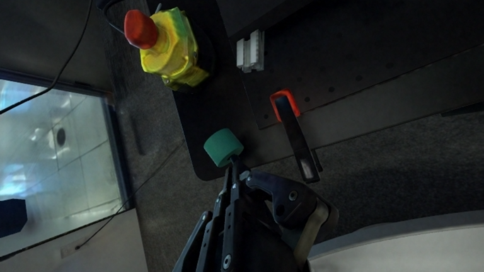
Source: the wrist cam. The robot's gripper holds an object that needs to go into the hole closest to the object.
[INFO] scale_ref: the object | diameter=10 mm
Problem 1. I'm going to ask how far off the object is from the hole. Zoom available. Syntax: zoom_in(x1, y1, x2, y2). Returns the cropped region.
zoom_in(180, 110, 280, 210)
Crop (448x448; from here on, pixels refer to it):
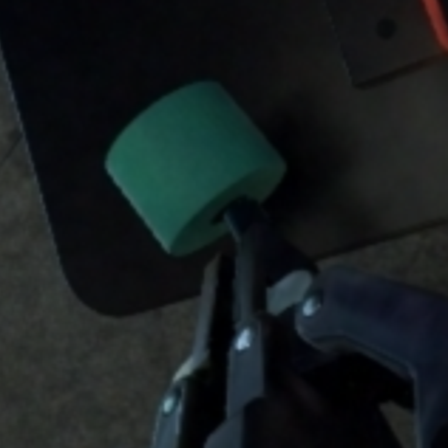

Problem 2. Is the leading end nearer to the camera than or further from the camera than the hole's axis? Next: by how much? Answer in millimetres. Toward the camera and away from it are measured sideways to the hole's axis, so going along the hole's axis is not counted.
Hard to tell from this view: probably between 2.0 mm nearer and 11.0 mm further. I'd look again from closer, or from another side.

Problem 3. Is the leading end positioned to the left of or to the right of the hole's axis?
Right

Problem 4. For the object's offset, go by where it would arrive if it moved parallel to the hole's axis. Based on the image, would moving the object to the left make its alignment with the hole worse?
No

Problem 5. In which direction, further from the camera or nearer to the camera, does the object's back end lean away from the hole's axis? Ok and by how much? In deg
14 degrees nearer

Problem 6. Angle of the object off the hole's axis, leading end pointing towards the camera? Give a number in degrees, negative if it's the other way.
-14

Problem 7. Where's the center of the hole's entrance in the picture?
[229, 209]

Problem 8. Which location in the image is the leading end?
[241, 209]

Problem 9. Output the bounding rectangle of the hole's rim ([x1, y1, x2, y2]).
[210, 194, 248, 224]

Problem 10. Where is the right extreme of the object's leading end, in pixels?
[257, 199]

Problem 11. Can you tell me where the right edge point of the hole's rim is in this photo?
[248, 195]

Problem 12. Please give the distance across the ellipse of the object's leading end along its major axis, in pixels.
38

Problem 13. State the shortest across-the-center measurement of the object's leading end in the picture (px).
18

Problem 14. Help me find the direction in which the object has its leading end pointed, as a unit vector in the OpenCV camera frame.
[-0.46, -0.71, 0.54]

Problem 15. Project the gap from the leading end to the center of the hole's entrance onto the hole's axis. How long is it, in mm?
1.9 mm

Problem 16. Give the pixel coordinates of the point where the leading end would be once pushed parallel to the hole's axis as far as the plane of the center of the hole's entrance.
[236, 204]

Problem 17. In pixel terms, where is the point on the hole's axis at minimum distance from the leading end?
[234, 215]
